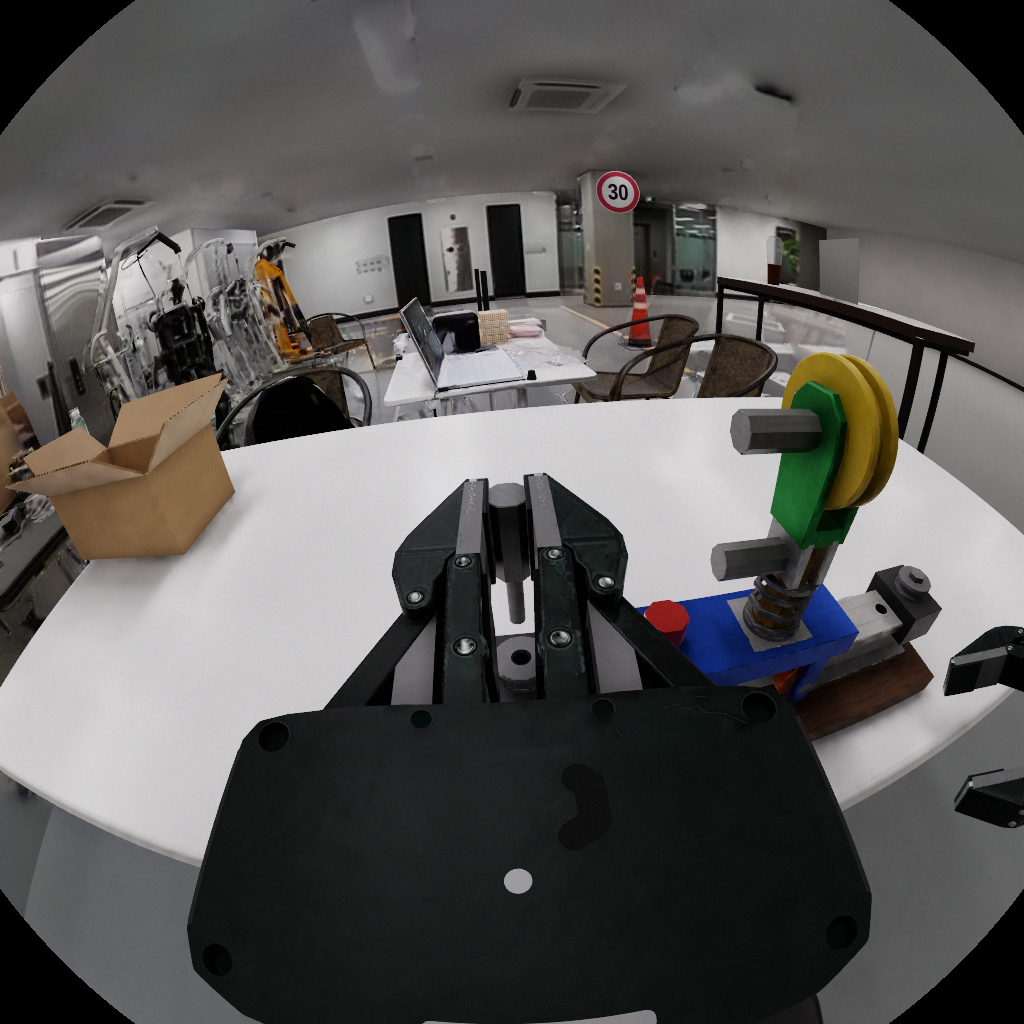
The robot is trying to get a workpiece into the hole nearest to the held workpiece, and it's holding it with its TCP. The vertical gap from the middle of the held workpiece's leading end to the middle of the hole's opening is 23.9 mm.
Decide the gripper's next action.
It's lined up and straight, so slide it straight in.

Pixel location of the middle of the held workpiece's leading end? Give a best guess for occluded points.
(517, 620)

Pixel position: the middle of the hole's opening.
(521, 657)

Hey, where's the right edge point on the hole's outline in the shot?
(529, 656)

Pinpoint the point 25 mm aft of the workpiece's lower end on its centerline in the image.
(513, 571)

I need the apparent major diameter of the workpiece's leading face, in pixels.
16

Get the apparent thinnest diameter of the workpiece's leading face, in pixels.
11

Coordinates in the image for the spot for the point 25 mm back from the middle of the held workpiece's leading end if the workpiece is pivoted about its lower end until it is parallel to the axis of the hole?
(513, 570)

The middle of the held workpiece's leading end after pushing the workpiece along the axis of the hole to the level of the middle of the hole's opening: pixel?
(521, 658)
